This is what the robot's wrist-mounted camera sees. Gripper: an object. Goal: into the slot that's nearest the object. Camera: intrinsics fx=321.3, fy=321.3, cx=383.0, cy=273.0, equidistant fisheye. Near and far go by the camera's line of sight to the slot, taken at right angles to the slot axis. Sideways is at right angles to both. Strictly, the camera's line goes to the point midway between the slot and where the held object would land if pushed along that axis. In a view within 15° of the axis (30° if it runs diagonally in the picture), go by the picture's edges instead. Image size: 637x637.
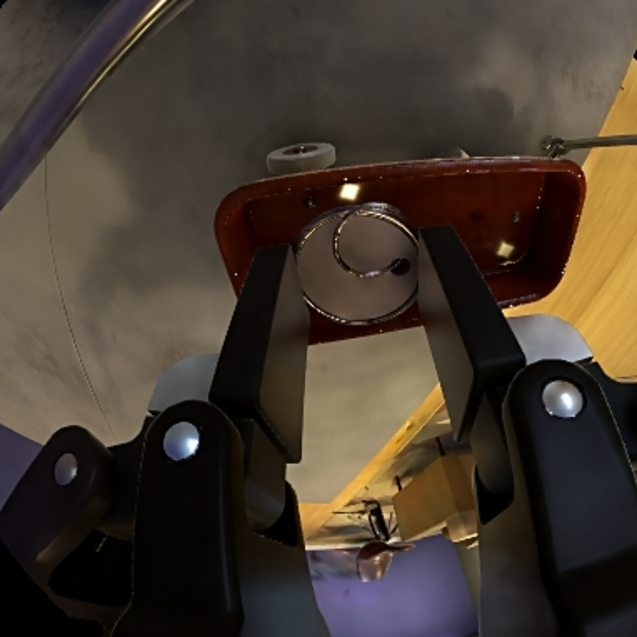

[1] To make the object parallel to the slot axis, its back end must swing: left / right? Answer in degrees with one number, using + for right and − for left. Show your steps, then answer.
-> Leading end at (362, 266)
10 mm back along its center line: (364, 294)
If it were straight, that would be at (369, 293)
The difference has a component of 4.5 px left
At about 5.08 px/mm, that's 4.5 / 5.08 = 0.9 mm
Its back end leans asin(0.9 / 10) = 5° that way, so its leading end points right
=> 5

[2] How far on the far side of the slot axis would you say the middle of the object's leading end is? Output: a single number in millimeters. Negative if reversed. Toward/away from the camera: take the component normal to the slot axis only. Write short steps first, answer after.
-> Leading end at (362, 266), slot at (428, 258)
Gap along the axis ≈ 6.4 mm
Pushed straight in, it lands at (358, 251)
Its miss has a component of 35.4 px closer to the camera
Scale that way ≈ 3.38 px/mm
Offset = 35.4 / 3.38 = 10.5 mm
=> -10.5
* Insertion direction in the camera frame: [-0.20, -0.56, 0.80]
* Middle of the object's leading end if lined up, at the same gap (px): (436, 272)
